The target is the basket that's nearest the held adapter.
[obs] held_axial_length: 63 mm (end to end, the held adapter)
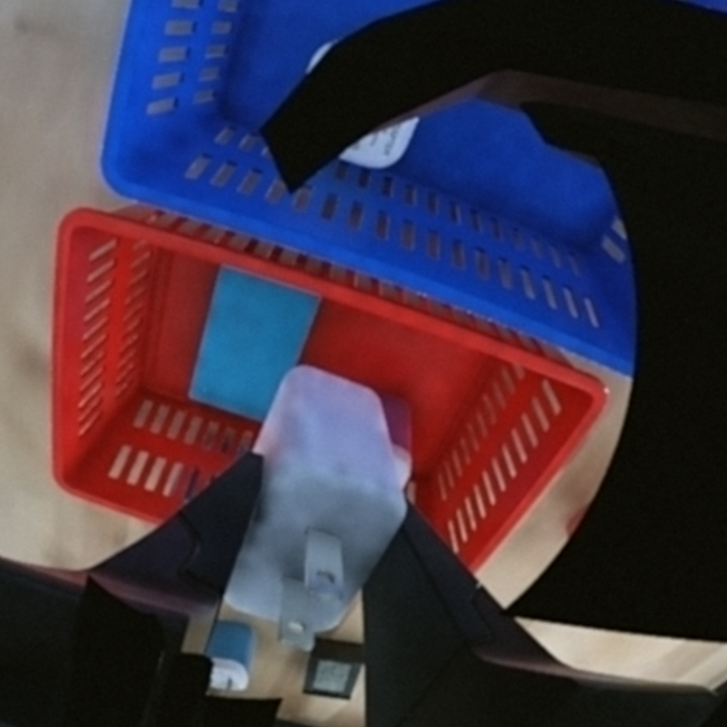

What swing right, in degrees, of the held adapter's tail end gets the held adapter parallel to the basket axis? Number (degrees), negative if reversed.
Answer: -5

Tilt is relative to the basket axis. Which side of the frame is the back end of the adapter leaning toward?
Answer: Right

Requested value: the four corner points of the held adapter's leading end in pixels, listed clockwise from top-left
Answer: [291, 357], [386, 393], [325, 513], [239, 484]

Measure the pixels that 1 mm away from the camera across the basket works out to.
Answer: 2.5

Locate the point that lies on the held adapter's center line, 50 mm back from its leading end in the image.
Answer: [309, 572]

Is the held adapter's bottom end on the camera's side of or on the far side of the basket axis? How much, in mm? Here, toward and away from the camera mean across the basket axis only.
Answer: camera's side, 16.5 mm

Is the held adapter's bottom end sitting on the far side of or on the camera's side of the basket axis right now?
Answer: camera's side

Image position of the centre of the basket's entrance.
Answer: [291, 451]

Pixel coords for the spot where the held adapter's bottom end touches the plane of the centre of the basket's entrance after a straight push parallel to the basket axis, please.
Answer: [316, 410]

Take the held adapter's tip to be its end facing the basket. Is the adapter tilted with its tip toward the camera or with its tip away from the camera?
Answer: It's tilted 13° with its tip away from the camera.

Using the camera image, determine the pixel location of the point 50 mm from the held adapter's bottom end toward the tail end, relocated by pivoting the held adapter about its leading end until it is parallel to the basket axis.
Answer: [276, 606]

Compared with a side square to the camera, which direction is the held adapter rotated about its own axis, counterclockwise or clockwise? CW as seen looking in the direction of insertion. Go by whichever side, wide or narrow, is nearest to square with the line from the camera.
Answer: clockwise

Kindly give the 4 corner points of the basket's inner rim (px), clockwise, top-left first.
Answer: [71, 221], [600, 396], [441, 600], [61, 485]

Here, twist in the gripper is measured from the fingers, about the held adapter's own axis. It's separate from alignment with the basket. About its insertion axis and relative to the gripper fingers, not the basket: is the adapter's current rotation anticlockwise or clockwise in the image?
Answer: clockwise

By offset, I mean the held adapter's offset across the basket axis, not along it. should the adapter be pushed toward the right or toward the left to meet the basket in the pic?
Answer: toward the left

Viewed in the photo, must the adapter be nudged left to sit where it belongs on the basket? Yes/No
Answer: Yes

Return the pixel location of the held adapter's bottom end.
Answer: [310, 441]
